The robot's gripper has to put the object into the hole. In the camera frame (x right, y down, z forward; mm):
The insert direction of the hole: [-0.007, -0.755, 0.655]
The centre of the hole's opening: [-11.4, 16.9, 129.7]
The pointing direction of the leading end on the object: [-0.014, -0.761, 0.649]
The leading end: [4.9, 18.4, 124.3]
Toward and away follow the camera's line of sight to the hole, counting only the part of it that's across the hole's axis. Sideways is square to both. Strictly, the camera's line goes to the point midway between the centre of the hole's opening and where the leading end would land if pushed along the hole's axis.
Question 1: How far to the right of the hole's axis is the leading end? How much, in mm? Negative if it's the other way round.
+16.2
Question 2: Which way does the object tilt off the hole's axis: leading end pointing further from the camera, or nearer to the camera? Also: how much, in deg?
0°
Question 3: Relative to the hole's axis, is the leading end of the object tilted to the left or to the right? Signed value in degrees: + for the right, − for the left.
0
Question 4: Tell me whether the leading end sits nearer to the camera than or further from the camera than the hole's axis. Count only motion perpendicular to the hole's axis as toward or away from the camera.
nearer
